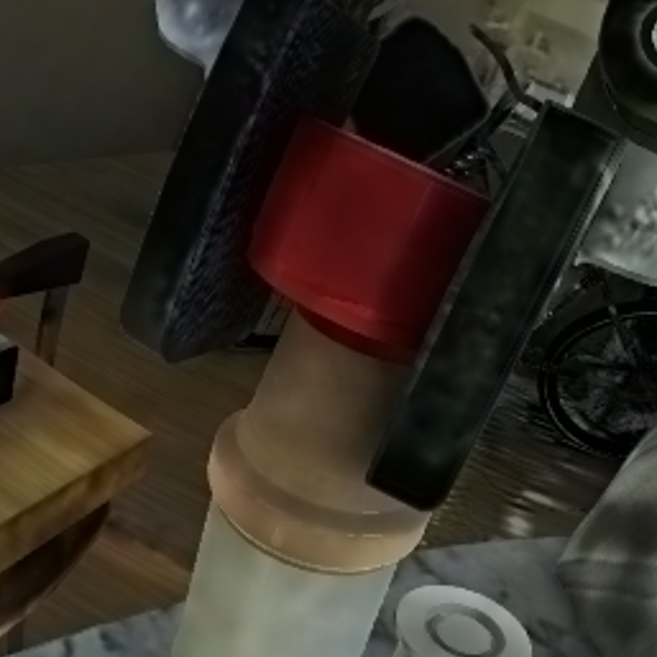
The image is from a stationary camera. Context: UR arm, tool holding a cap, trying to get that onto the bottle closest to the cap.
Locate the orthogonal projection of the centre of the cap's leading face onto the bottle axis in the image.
[383, 303]
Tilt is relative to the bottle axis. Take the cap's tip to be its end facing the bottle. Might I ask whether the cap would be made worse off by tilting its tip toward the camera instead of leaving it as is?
Yes
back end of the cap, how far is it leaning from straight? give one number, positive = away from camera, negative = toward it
+5°
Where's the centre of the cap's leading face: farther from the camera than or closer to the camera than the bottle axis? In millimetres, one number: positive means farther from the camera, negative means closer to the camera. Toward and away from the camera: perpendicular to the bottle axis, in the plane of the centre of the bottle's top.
-2.4
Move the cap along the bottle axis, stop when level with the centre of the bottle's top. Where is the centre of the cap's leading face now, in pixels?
[345, 323]
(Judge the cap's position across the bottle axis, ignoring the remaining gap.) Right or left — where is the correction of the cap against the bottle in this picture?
Right
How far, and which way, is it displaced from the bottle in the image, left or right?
3.1 mm left
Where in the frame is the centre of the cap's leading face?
[353, 299]
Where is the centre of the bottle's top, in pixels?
[375, 325]
